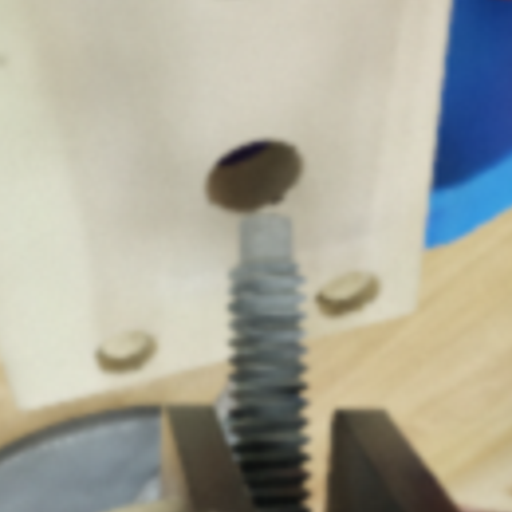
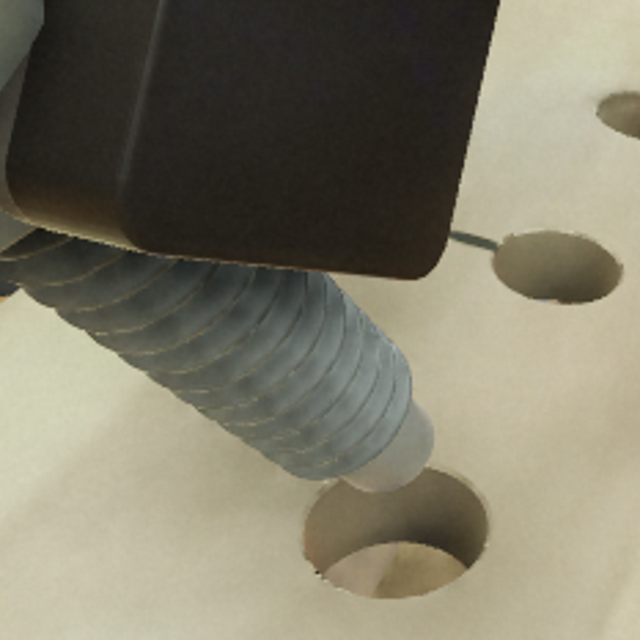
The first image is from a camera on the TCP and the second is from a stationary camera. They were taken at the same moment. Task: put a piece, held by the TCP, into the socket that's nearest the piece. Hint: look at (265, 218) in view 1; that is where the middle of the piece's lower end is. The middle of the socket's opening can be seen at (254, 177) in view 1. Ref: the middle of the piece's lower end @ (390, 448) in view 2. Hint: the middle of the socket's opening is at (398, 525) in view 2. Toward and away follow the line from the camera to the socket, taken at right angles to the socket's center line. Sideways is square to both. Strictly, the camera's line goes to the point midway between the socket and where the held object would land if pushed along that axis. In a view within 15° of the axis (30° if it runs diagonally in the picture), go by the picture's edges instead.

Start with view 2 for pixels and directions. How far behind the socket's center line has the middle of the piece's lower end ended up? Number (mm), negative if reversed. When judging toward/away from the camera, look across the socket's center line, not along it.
0.5
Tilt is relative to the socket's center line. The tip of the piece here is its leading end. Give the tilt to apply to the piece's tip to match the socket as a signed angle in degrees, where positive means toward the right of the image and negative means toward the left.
-24.6°
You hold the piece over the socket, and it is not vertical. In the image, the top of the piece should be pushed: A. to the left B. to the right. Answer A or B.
B
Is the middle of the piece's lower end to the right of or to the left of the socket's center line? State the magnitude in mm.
0.8 mm left
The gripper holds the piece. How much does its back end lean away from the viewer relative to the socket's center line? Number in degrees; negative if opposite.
-21.4
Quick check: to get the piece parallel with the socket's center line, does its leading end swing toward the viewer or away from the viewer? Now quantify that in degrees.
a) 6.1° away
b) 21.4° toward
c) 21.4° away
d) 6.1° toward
b
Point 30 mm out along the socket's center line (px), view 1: (322, 337)
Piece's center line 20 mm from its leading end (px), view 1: (268, 361)
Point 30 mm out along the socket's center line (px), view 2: (411, 212)
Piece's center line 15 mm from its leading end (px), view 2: (290, 363)
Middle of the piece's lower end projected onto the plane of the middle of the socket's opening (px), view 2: (388, 521)
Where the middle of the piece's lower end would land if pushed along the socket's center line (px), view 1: (248, 178)
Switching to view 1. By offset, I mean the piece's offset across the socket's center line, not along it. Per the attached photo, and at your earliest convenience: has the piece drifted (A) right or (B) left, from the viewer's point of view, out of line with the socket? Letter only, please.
B
